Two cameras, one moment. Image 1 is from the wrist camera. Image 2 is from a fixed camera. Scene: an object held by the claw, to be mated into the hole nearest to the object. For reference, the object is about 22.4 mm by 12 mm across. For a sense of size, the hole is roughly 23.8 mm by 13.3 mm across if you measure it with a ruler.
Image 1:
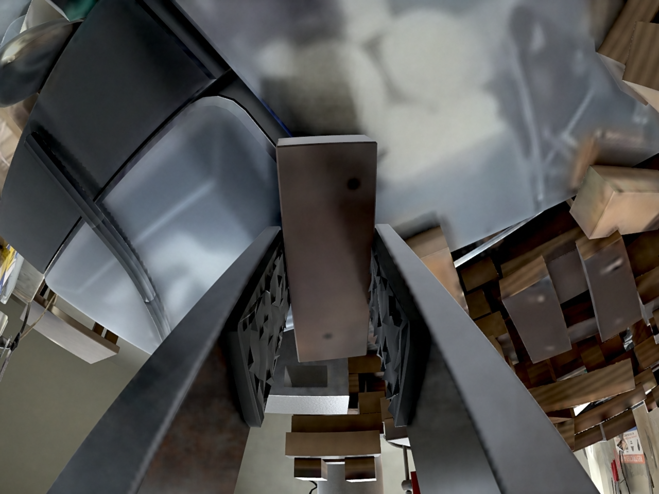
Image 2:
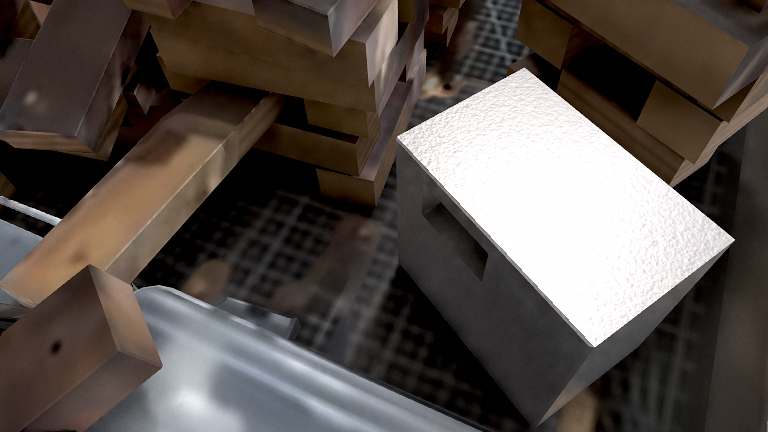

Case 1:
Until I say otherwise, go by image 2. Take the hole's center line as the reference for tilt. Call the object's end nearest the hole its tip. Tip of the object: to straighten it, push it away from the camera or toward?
Away
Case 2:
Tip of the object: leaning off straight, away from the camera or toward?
Toward
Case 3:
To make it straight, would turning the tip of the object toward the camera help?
No
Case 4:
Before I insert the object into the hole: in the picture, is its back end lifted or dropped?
Dropped
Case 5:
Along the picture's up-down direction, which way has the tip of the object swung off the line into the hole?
Upward
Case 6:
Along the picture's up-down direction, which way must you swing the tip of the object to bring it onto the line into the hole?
Downward
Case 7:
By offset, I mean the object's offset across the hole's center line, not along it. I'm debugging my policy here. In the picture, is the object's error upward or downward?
Upward
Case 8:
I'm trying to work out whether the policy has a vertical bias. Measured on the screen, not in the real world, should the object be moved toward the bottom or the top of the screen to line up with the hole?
Bottom
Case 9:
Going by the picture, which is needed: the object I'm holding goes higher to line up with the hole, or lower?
lower
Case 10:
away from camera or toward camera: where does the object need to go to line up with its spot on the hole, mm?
away from camera, 6.3 mm
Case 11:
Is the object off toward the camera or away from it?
toward
